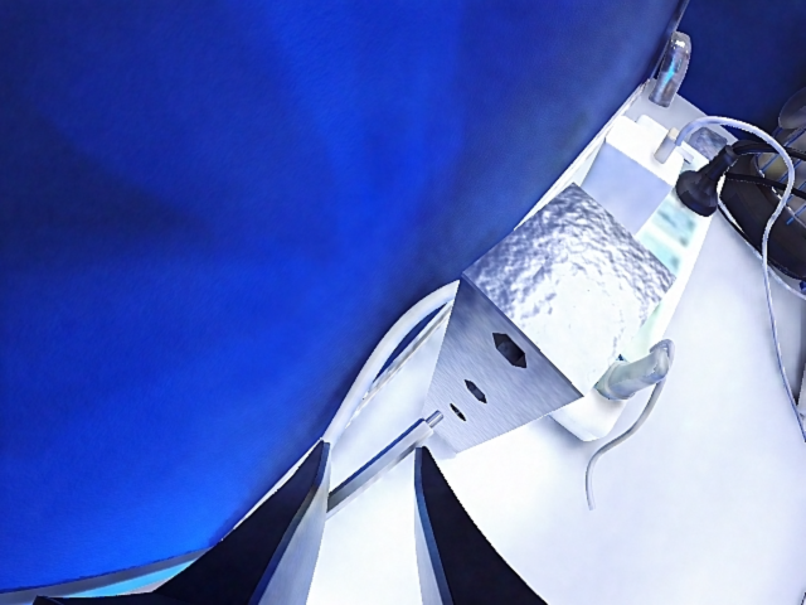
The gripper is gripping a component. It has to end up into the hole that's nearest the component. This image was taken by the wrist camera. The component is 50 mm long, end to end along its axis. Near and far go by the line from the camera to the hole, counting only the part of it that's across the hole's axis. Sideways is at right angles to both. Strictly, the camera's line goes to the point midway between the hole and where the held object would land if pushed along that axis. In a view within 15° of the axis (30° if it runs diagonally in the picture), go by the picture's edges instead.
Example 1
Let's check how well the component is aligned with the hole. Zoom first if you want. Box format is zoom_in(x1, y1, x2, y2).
zoom_in(360, 370, 520, 530)
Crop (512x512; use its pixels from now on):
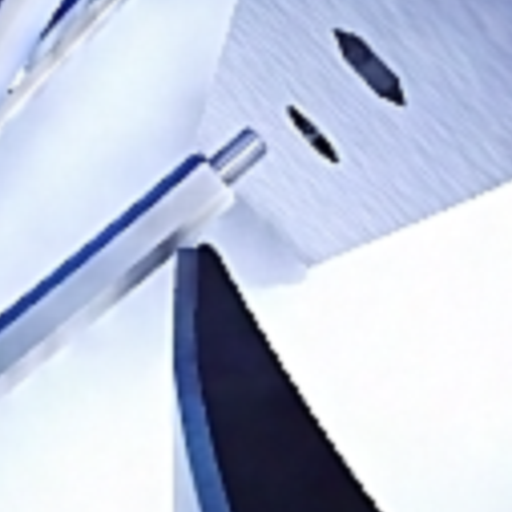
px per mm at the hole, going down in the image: 11.5
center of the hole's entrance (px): [369, 68]
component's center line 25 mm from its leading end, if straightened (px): [34, 329]

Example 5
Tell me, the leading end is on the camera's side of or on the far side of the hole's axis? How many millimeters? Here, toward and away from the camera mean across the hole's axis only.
far side, 2.0 mm

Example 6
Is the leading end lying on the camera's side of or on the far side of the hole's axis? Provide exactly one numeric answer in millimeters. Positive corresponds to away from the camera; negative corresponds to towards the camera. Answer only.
+2.0
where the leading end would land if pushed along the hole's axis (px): [350, 55]
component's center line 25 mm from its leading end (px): [33, 329]
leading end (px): [258, 138]
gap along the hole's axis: 11.0 mm
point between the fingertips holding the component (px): [24, 259]
